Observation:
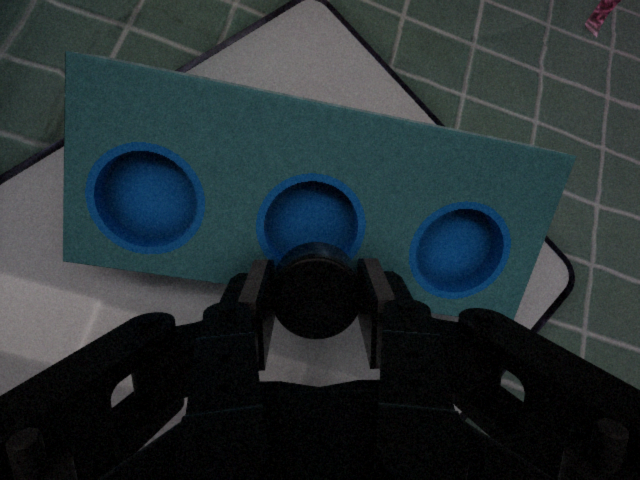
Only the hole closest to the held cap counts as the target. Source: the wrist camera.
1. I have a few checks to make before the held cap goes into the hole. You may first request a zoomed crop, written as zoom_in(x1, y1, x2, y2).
zoom_in(210, 120, 520, 430)
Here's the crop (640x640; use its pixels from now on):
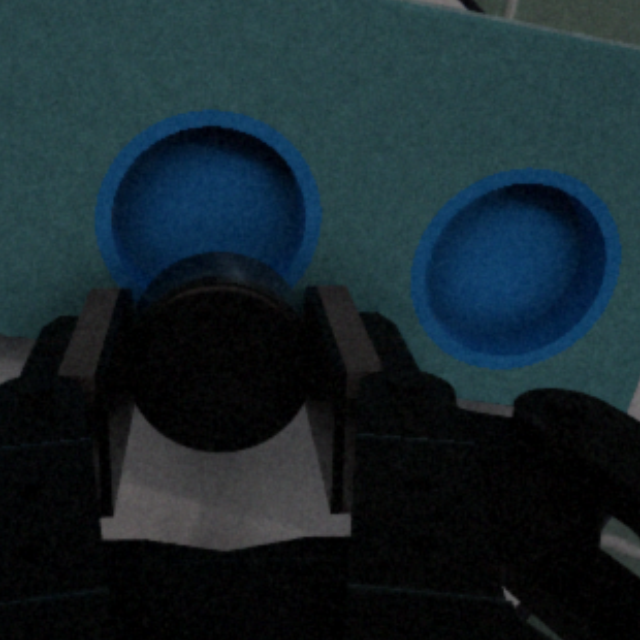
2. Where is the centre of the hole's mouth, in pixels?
(209, 222)
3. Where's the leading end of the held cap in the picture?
(218, 335)
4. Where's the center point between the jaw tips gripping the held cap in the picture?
(219, 353)
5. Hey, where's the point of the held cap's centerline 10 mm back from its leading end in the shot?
(219, 355)
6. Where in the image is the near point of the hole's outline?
(191, 128)
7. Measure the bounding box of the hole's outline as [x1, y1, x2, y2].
[111, 127, 305, 311]
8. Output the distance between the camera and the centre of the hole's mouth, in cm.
15.7 cm
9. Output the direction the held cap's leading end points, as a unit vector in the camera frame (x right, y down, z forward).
[-0.03, -0.25, 0.97]
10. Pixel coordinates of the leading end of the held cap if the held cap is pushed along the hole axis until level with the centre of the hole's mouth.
(216, 325)
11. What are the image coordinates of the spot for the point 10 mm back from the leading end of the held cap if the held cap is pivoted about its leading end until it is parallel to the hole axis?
(223, 360)
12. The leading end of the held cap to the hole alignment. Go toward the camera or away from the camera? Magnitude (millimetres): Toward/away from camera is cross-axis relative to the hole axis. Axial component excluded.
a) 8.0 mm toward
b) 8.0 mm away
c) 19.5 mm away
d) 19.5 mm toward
d
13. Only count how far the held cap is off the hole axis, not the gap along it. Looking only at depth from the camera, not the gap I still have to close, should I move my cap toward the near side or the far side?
Toward the near side.
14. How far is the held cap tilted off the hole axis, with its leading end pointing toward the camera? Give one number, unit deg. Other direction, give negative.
-6
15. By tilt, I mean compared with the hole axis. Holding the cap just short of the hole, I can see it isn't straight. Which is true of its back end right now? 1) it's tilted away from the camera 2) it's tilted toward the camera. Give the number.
2
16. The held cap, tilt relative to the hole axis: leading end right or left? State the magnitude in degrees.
2° right
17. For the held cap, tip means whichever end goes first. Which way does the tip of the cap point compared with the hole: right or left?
Right
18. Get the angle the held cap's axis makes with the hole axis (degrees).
6
